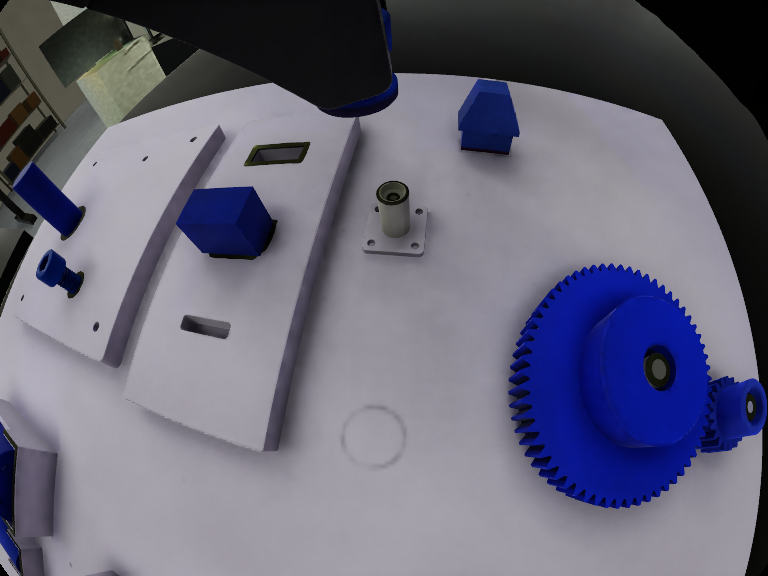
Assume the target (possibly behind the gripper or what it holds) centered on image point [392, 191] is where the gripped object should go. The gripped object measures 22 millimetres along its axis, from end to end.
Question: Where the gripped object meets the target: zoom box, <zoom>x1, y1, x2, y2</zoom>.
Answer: <zoom>230, 40, 520, 330</zoom>
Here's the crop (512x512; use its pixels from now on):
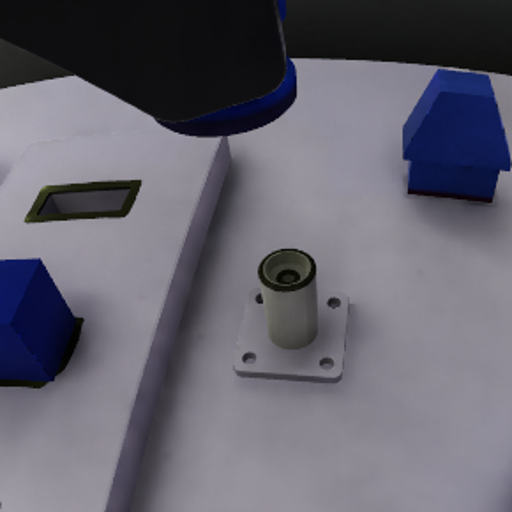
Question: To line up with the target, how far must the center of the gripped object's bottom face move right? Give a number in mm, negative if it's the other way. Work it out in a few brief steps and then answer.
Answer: Lower end at (223, 99), target at (286, 267)
Gap along the axis ≈ 31.8 mm
Pushed straight on, it lands at (258, 301)
Its miss has a component of 33.0 px left
Scale that way ≈ 7.14 px/mm
Offset = 33.0 / 7.14 = 4.6 mm
Answer: 4.6
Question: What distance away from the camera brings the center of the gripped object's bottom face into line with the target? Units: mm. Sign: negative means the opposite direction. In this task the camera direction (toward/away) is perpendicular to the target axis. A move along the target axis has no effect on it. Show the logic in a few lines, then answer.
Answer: Lower end at (223, 99), target at (286, 267)
Gap along the axis ≈ 31.8 mm
Pushed straight on, it lands at (258, 301)
Its miss has a component of 30.5 px towards the camera
Scale that way ≈ 5.25 px/mm
Offset = 30.5 / 5.25 = 5.8 mm
Answer: 5.8
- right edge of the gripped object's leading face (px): (298, 91)
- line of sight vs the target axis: 43 degrees
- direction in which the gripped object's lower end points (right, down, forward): [0.08, 0.43, 0.90]
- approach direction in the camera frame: [0.09, 0.44, 0.89]
